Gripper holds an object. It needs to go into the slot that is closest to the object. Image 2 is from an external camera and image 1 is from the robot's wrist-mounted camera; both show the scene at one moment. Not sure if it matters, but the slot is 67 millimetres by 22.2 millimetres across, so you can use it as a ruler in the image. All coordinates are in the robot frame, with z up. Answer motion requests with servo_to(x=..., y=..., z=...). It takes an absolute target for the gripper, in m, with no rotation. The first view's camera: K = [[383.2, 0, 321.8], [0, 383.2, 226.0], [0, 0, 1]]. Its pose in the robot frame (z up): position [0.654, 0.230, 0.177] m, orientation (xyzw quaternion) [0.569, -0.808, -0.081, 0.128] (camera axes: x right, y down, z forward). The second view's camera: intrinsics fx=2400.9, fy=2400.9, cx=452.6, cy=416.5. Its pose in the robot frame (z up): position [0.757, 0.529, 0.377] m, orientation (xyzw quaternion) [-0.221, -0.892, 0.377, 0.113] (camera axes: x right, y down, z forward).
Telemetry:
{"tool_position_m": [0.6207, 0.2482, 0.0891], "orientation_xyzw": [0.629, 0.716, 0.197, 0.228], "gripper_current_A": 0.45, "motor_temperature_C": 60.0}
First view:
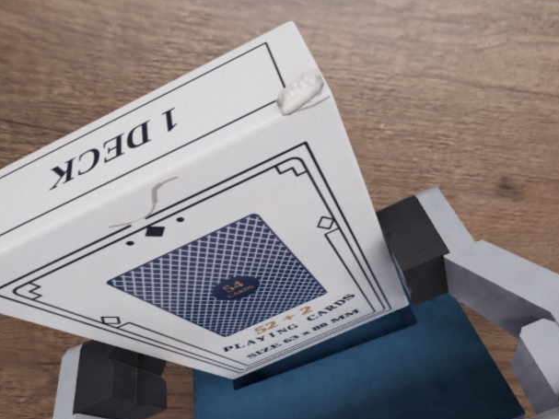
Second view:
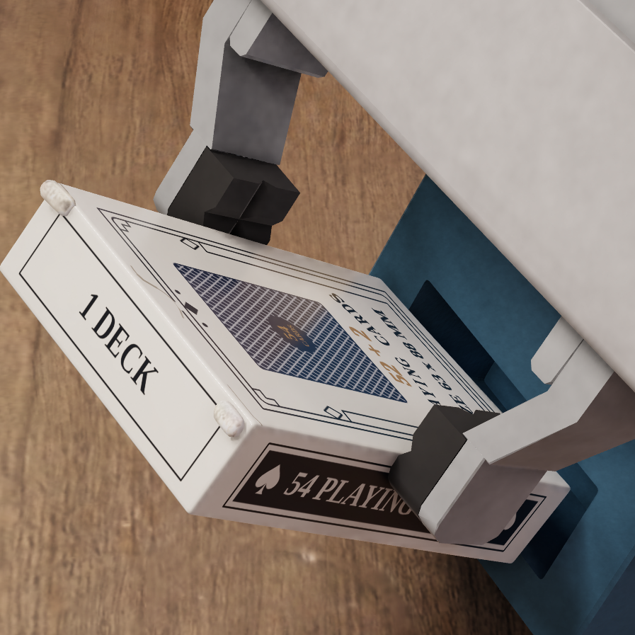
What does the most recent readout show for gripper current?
0.45 A

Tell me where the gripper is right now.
[0.6207, 0.2482, 0.0891]

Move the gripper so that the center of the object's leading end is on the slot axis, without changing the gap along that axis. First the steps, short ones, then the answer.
Now at [0.6207, 0.2482, 0.0891]
Move by [0.0003, -0.0003, -0.0006]
x: 0.6207 + 0.0003 = 0.6210
y: 0.2482 - 0.0003 = 0.2479
z: 0.0891 - 0.0006 = 0.0885
Answer: servo_to(x=0.6210, y=0.2479, z=0.0885)
